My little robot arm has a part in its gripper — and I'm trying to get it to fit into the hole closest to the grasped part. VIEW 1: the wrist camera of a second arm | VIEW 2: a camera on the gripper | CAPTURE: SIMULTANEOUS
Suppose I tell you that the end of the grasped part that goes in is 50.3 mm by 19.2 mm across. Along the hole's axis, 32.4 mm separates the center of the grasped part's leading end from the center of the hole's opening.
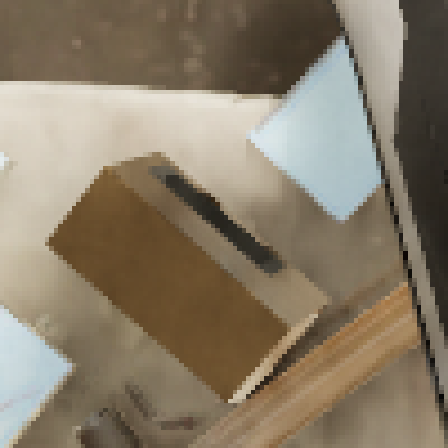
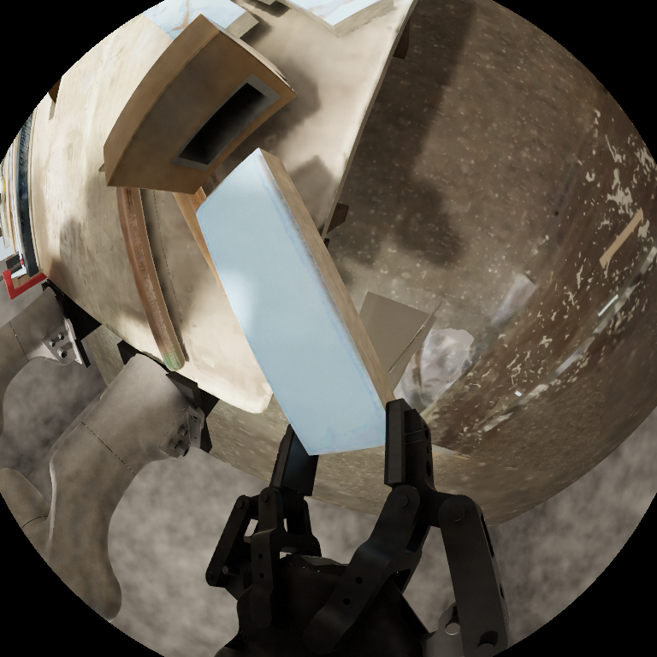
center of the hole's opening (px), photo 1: [217, 218]
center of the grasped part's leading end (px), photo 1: [298, 177]
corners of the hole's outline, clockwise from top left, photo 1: [157, 177], [175, 171], [276, 258], [260, 267]
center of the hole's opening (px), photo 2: [223, 127]
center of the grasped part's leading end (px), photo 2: [235, 184]
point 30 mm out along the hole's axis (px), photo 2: [242, 160]
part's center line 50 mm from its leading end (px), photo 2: [271, 264]
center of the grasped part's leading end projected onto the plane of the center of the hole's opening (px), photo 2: [217, 147]
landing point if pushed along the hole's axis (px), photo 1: [247, 237]
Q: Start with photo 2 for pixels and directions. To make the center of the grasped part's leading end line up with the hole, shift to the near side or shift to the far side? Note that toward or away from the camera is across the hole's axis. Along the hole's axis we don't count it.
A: near side
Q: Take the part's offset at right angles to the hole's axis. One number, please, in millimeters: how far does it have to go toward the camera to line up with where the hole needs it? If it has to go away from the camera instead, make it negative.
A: +12.8 mm
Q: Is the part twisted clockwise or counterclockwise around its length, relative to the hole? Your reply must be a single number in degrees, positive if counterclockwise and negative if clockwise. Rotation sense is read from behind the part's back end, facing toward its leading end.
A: +1
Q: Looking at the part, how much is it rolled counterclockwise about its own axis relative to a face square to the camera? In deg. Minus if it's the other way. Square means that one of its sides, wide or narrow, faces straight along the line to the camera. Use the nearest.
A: +33
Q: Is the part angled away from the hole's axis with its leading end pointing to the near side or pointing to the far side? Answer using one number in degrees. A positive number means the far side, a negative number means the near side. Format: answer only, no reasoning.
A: -1
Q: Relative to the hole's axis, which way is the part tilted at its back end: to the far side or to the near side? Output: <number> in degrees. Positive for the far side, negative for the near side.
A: +1
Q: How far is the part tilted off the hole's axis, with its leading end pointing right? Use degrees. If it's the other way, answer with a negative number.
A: +3
